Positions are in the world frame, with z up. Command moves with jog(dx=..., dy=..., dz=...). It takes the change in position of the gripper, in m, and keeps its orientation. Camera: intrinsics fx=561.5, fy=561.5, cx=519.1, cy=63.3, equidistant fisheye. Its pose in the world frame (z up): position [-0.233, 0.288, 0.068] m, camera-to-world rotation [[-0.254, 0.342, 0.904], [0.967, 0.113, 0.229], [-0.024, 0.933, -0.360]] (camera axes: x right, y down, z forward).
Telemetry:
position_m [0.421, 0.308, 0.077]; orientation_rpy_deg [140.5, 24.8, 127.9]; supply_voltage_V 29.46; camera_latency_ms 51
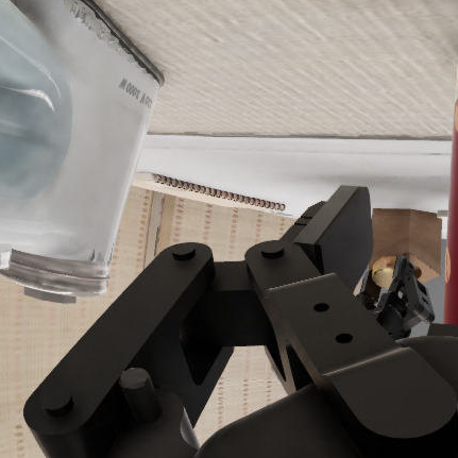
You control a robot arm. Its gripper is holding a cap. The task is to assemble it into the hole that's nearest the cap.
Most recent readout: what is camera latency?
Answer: 51 ms
